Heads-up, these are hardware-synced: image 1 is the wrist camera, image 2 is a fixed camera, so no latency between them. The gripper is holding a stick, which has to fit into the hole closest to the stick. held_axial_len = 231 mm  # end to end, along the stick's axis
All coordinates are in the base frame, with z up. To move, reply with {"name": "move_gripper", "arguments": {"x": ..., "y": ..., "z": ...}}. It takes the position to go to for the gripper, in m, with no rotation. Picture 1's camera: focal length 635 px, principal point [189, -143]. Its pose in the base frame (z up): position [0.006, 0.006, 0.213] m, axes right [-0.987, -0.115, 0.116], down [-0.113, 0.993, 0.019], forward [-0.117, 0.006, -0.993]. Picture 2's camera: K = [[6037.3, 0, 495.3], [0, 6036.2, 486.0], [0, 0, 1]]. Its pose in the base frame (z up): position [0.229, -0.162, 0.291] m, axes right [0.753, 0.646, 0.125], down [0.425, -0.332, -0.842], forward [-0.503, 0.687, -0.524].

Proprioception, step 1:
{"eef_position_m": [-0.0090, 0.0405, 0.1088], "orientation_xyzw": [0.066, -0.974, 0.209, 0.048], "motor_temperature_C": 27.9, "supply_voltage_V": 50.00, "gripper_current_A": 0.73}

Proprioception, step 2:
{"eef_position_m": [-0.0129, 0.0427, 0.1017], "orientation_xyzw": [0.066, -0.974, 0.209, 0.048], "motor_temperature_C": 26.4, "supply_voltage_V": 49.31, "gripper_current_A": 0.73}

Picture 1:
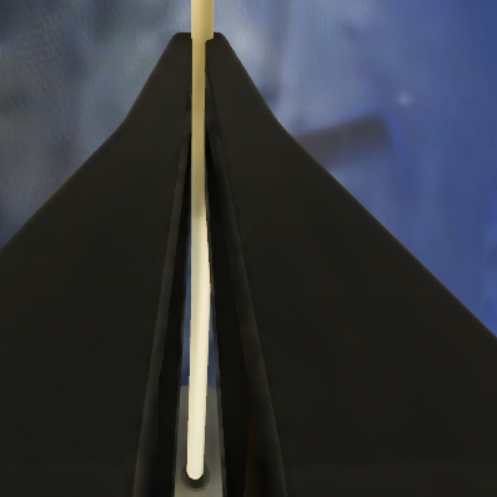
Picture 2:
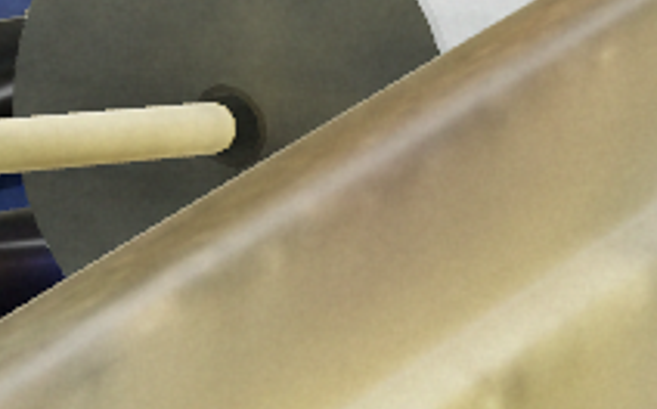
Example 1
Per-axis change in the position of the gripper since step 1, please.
[-0.0039, 0.0022, -0.0071]

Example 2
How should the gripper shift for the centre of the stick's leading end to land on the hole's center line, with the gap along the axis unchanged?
{"name": "move_gripper", "arguments": {"x": -0.0131, "y": 0.0426, "z": 0.1014}}

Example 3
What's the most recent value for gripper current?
0.73 A
